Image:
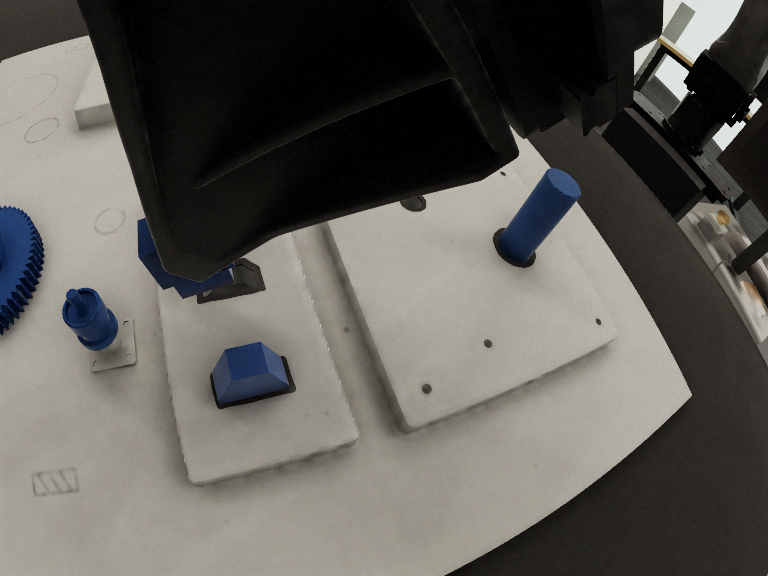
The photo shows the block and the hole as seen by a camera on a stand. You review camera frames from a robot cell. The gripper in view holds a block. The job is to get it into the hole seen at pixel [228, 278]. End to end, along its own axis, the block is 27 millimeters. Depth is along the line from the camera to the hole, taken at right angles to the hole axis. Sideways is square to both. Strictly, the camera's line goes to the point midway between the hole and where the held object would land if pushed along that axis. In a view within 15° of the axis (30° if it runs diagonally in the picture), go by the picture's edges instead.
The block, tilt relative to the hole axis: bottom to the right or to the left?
Right
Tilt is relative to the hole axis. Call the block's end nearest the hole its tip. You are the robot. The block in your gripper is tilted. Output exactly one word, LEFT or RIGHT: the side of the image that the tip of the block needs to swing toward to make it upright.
LEFT
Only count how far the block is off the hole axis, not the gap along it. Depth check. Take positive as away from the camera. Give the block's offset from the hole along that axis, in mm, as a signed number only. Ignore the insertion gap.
-7
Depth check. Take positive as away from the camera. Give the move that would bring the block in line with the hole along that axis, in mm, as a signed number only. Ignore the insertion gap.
+7
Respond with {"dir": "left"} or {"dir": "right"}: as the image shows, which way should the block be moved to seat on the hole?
{"dir": "right"}
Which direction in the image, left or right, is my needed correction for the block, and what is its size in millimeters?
Right, 7 mm
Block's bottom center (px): [206, 279]
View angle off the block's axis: 35°
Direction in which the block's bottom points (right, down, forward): [-0.09, 0.48, 0.87]
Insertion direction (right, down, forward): [-0.24, 0.53, 0.82]
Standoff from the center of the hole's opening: 1.3 cm
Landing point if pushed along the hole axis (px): [211, 301]
